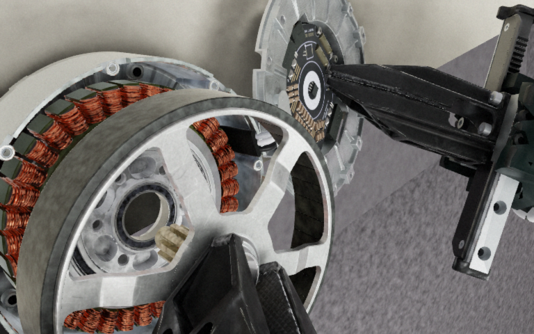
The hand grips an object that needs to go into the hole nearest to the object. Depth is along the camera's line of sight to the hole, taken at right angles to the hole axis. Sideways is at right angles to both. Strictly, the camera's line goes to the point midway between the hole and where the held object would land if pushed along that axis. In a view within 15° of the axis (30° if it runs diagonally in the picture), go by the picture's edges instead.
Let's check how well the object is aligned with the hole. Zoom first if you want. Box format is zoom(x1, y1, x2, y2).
zoom(60, 160, 220, 320)
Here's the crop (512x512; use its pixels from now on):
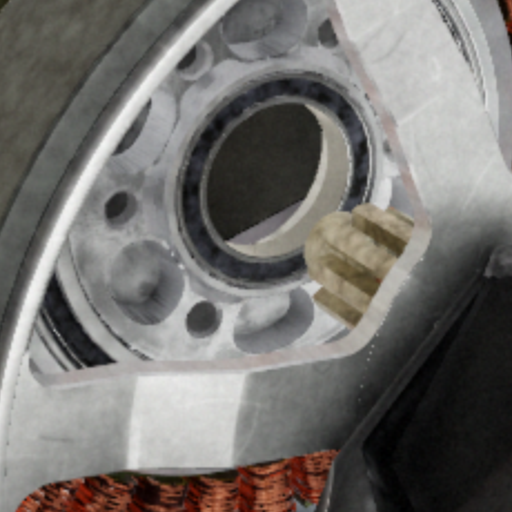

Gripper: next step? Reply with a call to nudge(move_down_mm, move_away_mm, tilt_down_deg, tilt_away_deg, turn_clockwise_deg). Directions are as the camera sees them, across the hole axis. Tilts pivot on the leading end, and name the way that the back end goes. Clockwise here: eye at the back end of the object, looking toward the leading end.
nudge(-2.6, 1.6, -1, 0, 0)
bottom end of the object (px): (334, 244)
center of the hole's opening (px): (280, 180)
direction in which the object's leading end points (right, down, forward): [-0.66, -0.24, 0.71]
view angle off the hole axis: 35°
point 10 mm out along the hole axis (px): (336, 211)
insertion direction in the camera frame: [-0.67, -0.21, 0.71]
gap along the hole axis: 14.1 mm
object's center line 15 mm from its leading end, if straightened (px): (433, 300)
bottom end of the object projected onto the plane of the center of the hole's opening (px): (253, 198)
